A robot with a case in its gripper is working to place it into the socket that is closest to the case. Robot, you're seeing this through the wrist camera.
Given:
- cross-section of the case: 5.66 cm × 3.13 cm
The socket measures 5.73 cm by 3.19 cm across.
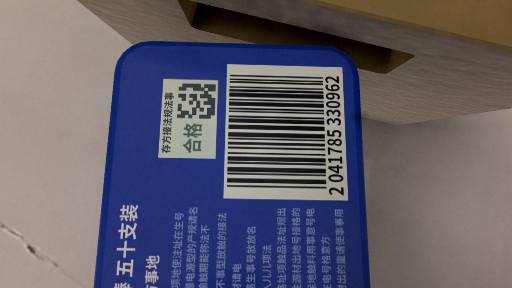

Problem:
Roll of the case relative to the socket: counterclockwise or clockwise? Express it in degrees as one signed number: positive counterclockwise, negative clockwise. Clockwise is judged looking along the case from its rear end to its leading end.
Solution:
-1
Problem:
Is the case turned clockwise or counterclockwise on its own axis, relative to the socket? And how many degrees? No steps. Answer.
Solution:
clockwise, 1°
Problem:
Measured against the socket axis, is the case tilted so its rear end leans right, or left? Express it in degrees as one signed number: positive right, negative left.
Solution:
12
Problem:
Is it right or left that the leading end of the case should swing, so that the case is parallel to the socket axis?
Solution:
right
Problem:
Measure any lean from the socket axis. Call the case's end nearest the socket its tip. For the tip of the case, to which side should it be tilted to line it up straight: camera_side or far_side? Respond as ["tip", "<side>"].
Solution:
["tip", "camera_side"]
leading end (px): [238, 68]
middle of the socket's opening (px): [291, 40]
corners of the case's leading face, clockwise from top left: [130, 35], [345, 42], [322, 93], [150, 89]
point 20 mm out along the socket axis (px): [273, 115]
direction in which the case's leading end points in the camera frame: [0.01, -0.96, 0.29]
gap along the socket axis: 10 mm
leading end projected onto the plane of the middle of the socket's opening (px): [247, 29]
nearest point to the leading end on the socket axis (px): [282, 79]
